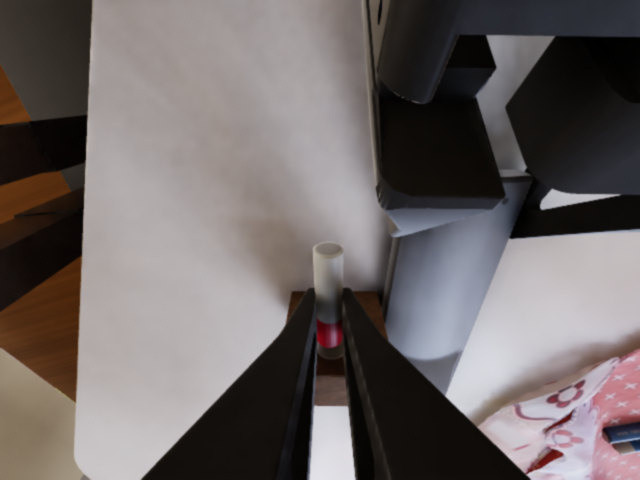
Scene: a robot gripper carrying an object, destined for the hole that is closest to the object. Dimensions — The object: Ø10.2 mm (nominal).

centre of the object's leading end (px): [329, 340]
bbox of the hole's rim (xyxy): [316, 333, 346, 358]
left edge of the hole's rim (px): [316, 345]
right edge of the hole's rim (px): [346, 345]
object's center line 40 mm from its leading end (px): [328, 258]
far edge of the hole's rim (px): [331, 333]
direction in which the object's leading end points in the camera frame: [0.03, 0.87, 0.49]
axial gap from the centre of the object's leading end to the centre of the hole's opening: 4.7 mm
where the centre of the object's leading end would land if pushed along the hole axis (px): [329, 348]
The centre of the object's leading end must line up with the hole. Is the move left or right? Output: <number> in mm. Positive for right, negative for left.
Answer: 0.7
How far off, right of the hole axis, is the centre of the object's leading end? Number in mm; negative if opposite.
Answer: -0.7
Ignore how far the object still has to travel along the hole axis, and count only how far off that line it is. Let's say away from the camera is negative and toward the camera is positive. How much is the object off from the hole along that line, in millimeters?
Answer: +1.5 mm
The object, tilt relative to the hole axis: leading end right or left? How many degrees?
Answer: 0°
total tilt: 1°
